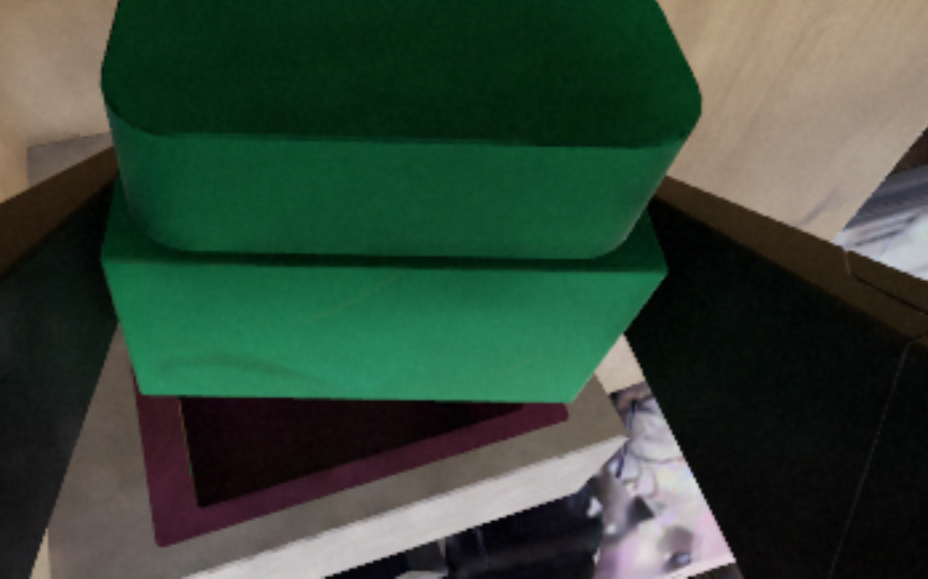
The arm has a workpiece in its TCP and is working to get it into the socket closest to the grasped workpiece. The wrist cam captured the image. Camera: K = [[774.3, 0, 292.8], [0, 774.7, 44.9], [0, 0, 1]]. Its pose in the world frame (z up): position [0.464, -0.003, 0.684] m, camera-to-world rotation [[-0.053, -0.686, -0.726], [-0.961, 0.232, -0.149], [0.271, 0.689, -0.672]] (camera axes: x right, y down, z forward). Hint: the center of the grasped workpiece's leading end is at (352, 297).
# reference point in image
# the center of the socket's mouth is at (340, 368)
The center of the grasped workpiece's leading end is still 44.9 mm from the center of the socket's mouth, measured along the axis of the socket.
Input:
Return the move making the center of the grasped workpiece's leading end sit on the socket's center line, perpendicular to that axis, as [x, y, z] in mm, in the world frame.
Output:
[-0.3, -3.3, -6.3]
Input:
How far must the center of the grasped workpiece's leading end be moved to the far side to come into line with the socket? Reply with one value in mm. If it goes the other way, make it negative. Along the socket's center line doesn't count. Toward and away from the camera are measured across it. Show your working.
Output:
Leading end at (352, 297), socket at (340, 368)
Gap along the axis ≈ 44.9 mm
Pushed straight in, it lands at (334, 403)
Its miss has a component of 35.6 px to the near side
Scale that way ≈ 4.98 px/mm
Offset = 35.6 / 4.98 = 7.1 mm
Answer: 7.1
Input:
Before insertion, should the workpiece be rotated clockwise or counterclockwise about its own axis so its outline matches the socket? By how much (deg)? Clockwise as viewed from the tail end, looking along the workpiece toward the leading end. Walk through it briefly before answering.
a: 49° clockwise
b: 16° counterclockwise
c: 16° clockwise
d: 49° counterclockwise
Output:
Across its leading end, its midline runs from (153, 293) to (551, 301)
Matched to the socket, that would run from (153, 349) to (531, 250)
So it's rolled about 16° clockwise
Answer: b
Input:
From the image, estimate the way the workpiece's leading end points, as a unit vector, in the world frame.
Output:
[-1.00, 0.08, 0.00]
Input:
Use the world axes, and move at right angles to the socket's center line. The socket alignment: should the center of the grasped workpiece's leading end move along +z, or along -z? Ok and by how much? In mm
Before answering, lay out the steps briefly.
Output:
Move right ≈ 0.0 mm, along [-0.07, -0.88, 0.47]
Move to the far side ≈ 7.1 mm, along [-0.04, -0.47, -0.88]
z: 0.0 × 0.47 + 7.1 × -0.88 = -6.2 mm
Answer: -z, 6.2 mm
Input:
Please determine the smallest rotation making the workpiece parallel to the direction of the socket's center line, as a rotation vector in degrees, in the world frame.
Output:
[0, 0, 0]
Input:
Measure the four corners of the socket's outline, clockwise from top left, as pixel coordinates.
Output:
(165, 330), (453, 256), (525, 408), (196, 509)
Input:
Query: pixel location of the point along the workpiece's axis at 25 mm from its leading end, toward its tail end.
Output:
(367, 209)
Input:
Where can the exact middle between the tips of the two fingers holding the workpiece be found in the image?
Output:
(353, 186)
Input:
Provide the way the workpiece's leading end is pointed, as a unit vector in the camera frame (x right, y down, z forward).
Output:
[-0.02, 0.71, 0.71]
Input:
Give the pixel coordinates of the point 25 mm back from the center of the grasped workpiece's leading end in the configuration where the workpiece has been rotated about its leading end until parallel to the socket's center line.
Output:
(367, 210)
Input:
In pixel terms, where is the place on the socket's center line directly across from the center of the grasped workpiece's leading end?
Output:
(359, 257)
